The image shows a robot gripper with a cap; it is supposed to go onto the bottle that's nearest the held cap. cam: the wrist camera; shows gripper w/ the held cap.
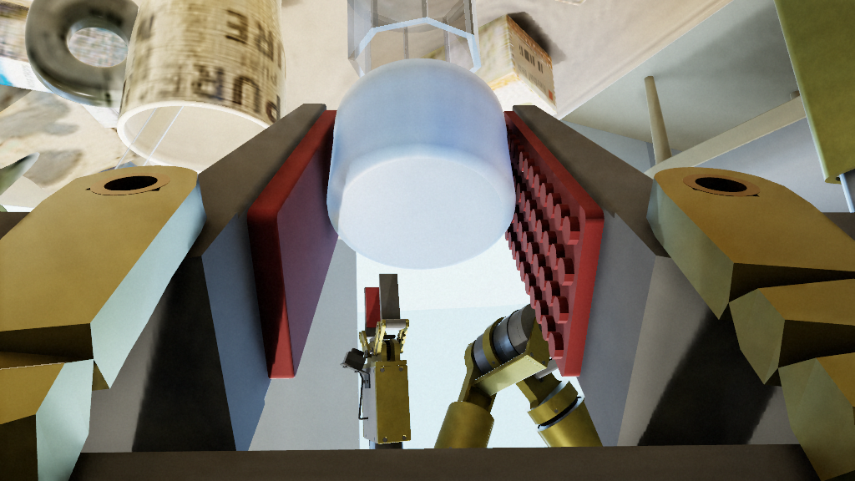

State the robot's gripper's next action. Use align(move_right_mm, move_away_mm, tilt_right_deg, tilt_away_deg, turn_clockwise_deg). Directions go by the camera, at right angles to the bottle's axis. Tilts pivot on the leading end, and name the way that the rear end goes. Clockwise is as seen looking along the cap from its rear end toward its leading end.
align(-0.2, 0.3, 1, 23, 0)
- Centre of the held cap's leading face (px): [420, 130]
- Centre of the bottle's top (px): [415, 62]
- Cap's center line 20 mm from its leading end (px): [421, 207]
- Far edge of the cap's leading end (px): [422, 190]
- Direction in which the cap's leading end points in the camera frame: [-0.02, -0.77, 0.64]
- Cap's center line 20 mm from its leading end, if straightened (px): [424, 231]
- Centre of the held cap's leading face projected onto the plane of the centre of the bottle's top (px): [416, 61]
